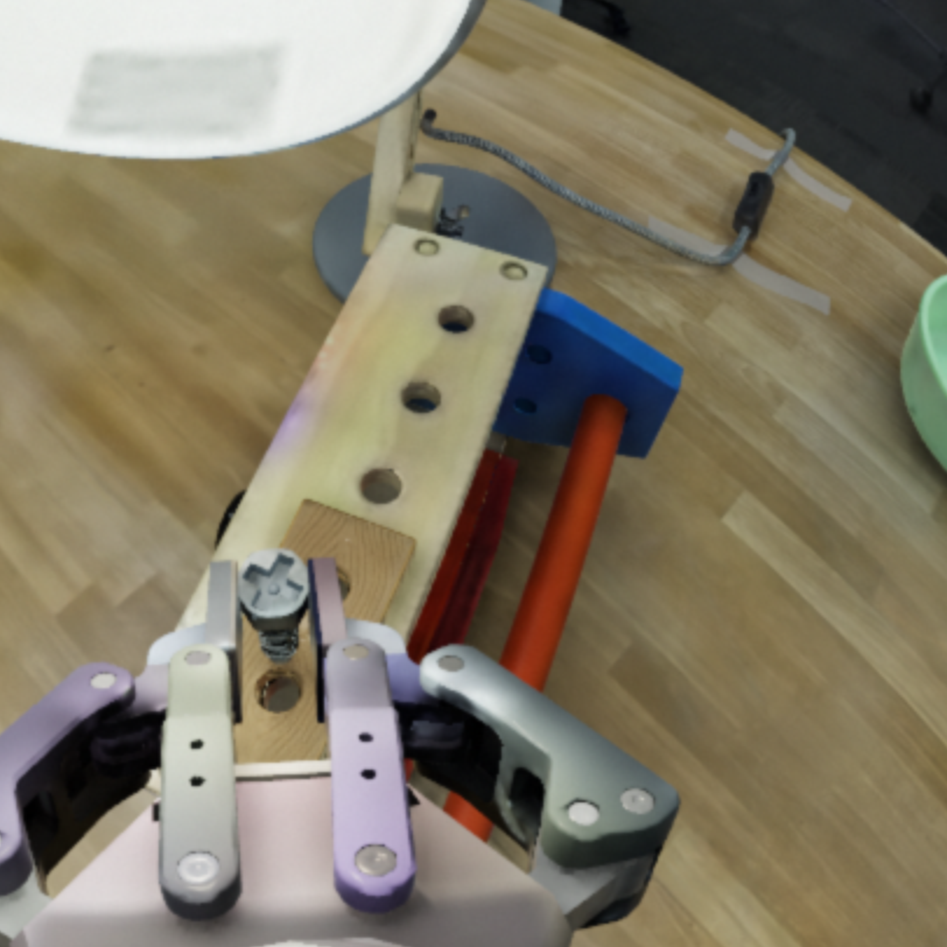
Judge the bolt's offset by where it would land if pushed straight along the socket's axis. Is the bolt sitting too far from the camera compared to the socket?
Yes
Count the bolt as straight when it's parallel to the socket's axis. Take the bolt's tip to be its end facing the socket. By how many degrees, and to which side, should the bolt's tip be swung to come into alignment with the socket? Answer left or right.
3.8 degrees, right
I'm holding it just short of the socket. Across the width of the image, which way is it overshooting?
To the right.
